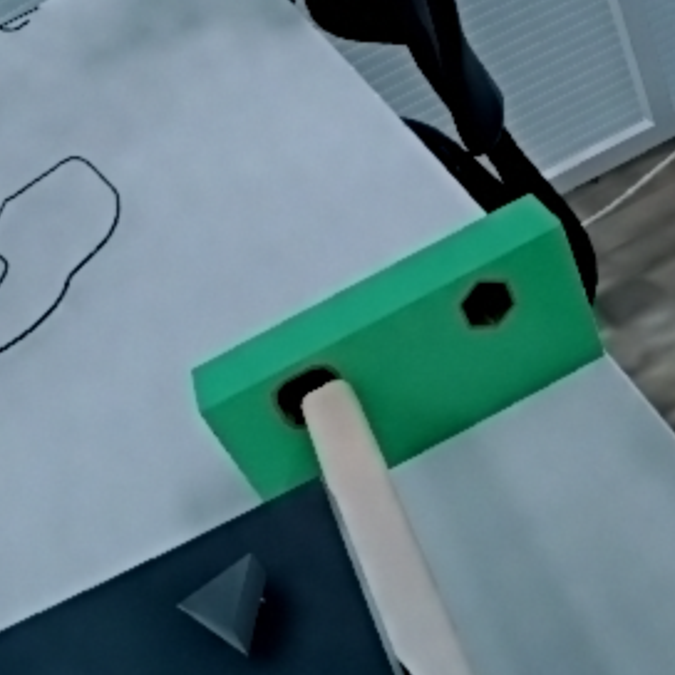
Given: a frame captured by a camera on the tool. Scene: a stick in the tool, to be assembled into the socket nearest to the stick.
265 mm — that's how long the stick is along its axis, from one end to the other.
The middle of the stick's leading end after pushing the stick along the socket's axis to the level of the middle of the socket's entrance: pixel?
[328, 399]
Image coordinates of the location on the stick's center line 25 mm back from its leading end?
[354, 467]
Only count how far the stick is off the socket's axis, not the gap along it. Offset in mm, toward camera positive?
-2.7 mm
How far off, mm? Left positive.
-3.8 mm
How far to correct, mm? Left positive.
3.8 mm
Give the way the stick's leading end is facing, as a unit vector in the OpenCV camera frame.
[-0.26, -0.50, 0.83]
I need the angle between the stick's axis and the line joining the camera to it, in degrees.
37
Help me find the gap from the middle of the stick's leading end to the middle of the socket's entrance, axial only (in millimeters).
1.8
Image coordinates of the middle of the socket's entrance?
[310, 397]
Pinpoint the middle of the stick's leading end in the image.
[329, 403]
